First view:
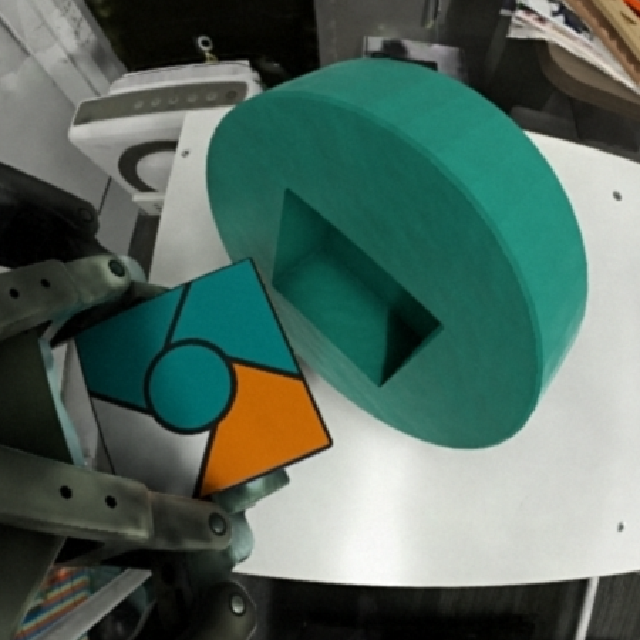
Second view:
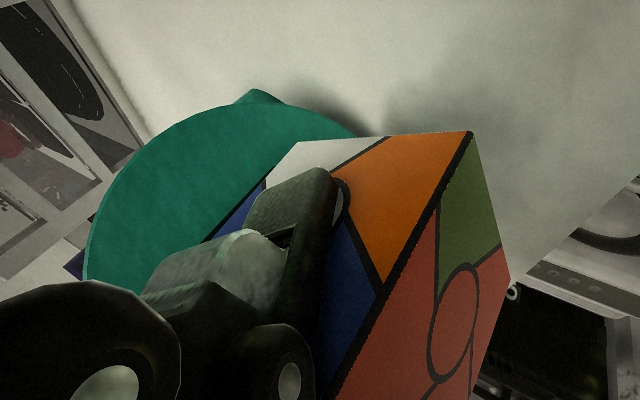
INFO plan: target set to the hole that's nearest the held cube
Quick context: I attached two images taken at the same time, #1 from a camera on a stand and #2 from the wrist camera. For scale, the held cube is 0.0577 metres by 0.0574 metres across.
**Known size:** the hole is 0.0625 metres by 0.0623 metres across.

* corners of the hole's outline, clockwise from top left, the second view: [274, 164], [365, 251], [285, 359], [171, 274]
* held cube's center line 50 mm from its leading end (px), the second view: [422, 308]
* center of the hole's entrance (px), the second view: [279, 261]

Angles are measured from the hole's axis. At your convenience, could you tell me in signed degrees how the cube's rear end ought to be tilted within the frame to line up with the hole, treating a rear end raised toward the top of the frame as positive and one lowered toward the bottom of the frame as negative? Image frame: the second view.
+8°

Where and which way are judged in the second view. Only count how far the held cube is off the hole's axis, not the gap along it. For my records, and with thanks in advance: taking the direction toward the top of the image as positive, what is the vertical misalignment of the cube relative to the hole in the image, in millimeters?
+6.6 mm

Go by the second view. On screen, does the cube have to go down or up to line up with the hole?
Down
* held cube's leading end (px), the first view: [291, 368]
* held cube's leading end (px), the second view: [293, 254]
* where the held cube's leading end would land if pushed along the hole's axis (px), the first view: [348, 316]
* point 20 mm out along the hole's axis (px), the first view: [299, 337]
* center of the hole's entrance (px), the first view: [340, 300]

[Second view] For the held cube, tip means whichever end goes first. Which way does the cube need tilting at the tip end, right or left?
Right

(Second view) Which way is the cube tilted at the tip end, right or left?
Left
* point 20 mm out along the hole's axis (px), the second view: [290, 269]
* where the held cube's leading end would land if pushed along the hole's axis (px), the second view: [277, 246]
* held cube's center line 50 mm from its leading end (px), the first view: [153, 426]

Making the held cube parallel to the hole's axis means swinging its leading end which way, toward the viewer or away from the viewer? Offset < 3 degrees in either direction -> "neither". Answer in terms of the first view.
away

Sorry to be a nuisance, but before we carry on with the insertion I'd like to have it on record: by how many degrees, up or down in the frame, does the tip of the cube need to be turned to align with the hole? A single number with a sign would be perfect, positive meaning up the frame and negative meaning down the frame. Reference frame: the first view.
+20°

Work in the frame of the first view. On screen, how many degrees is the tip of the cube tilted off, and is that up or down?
20°, down
